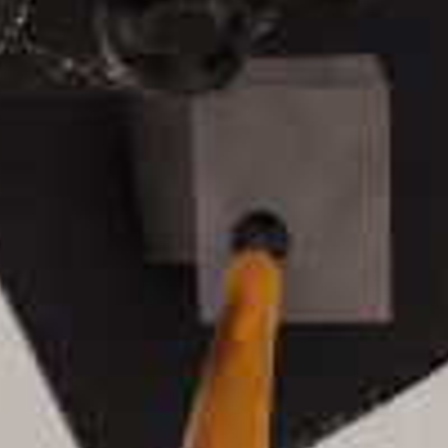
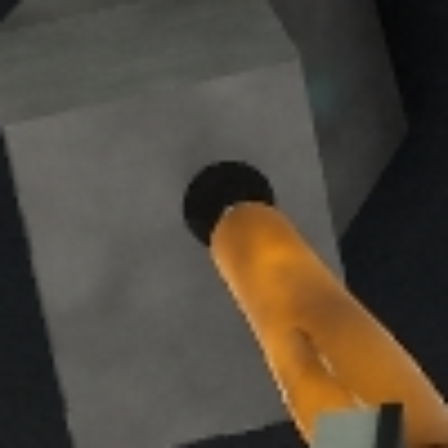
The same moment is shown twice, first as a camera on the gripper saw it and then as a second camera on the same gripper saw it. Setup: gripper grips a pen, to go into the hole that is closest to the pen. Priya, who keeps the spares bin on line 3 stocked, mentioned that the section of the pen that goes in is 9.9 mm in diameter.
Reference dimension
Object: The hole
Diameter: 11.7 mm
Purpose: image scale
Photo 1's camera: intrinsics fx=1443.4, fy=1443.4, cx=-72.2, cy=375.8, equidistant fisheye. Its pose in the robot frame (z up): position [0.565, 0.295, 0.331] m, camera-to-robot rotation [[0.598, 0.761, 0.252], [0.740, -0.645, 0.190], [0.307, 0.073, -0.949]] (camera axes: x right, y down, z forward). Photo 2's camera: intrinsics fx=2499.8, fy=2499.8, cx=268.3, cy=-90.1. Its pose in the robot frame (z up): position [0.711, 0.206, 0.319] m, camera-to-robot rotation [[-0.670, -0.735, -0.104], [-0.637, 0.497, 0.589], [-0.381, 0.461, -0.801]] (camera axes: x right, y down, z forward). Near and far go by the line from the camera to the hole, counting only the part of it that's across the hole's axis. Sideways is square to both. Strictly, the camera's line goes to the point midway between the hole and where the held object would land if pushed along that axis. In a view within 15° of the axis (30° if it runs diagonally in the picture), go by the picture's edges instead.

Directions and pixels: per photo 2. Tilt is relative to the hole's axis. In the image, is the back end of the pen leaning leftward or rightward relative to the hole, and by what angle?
Rightward, 3°

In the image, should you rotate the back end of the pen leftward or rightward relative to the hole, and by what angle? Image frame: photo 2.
Leftward, 3°

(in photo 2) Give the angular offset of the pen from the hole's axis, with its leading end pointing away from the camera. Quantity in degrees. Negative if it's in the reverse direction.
+6

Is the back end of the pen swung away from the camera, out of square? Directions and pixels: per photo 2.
No
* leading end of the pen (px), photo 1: [259, 241]
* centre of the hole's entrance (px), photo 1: [260, 240]
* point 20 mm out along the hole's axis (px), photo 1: [257, 267]
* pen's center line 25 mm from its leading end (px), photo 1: [252, 290]
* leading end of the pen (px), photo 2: [233, 214]
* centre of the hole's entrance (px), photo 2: [228, 205]
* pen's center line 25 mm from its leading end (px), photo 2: [259, 254]
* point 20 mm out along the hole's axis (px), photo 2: [249, 256]
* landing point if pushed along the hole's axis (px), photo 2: [230, 209]
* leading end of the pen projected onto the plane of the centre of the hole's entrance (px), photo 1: [259, 238]
